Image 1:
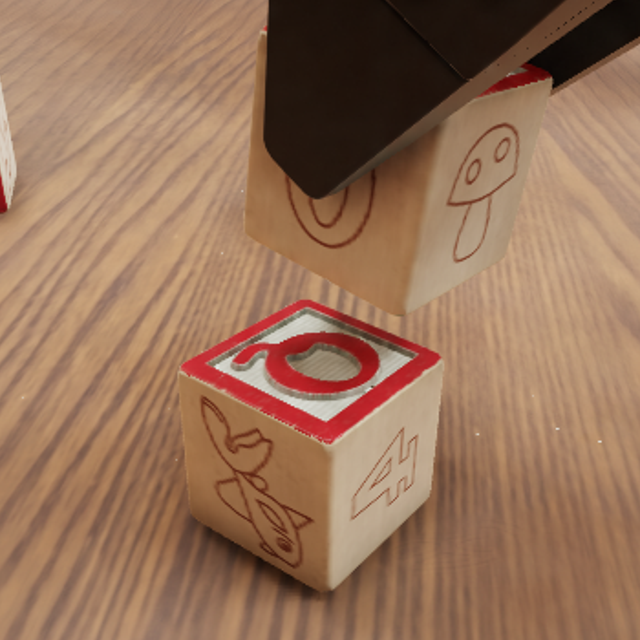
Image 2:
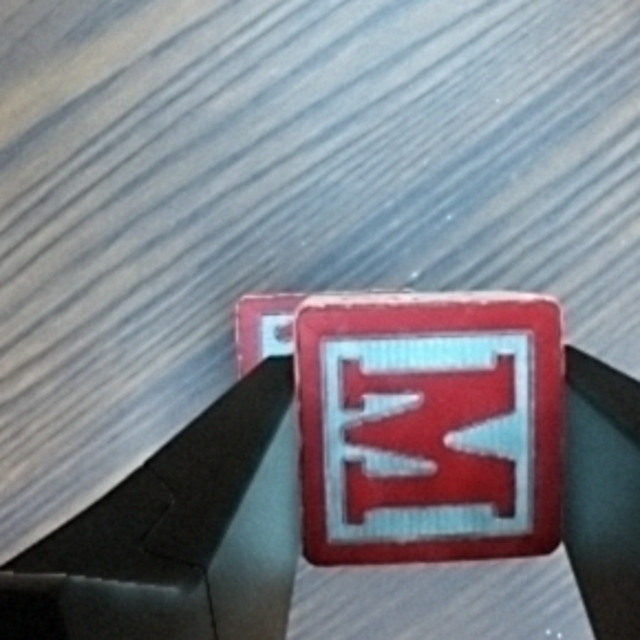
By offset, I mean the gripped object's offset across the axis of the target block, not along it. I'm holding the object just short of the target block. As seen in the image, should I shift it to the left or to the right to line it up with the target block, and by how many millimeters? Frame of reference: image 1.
To the left, 9 mm

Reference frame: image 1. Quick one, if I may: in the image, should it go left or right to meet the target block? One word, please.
left

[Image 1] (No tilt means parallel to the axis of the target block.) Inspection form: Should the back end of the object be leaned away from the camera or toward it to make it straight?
The back end should be leaned 2.3° away from the camera.

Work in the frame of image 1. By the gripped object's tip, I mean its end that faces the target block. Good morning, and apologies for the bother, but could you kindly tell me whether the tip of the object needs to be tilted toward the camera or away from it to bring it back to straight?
Toward

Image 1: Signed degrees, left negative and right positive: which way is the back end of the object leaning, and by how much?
+6.3°

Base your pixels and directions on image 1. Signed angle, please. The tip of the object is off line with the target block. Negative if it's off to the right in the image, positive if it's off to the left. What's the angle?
6.3°

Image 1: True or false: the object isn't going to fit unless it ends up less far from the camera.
True

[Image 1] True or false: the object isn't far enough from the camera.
False

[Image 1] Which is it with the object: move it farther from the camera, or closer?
Move it closer to the camera, 8 mm.
